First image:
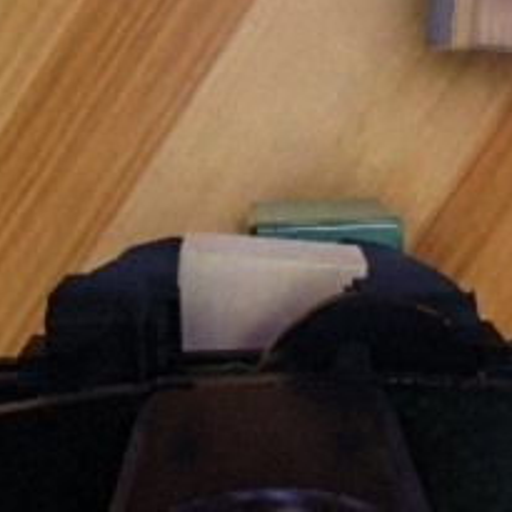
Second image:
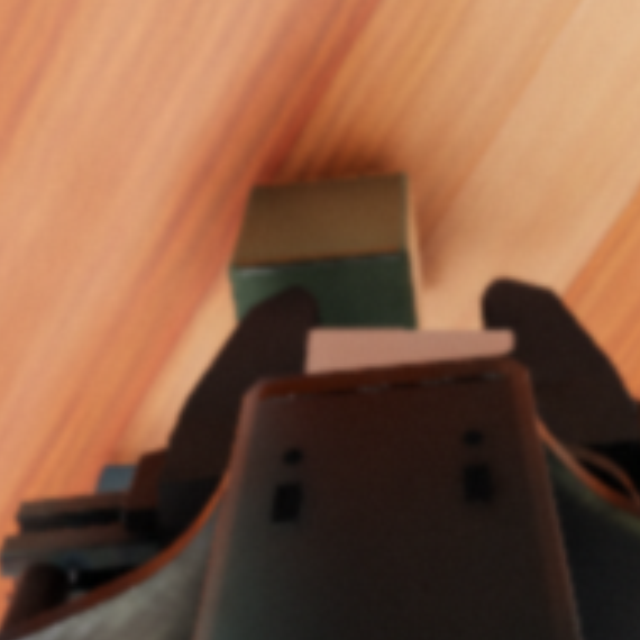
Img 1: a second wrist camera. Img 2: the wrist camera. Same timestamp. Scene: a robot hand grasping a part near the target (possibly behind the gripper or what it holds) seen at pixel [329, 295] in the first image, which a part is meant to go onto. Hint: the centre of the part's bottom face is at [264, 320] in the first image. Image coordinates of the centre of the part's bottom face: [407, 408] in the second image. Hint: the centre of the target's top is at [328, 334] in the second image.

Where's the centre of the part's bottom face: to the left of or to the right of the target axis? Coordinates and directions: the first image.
Left
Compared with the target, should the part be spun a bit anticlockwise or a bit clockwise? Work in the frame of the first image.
anticlockwise
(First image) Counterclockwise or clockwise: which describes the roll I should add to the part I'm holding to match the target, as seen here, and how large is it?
Counterclockwise, 7.5°.
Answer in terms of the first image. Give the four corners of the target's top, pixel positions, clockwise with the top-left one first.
[249, 223], [404, 218], [407, 365], [254, 372]
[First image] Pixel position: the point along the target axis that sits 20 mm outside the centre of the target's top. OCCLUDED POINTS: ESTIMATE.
[340, 324]
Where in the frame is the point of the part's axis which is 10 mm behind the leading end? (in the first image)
[265, 337]
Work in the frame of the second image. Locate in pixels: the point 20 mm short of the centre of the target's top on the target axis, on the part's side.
[320, 412]
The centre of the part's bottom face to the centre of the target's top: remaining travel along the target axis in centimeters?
1.96 cm
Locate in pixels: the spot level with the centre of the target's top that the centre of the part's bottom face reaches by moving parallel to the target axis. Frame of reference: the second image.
[407, 332]
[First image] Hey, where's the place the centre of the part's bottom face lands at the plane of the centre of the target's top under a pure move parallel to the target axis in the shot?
[262, 292]
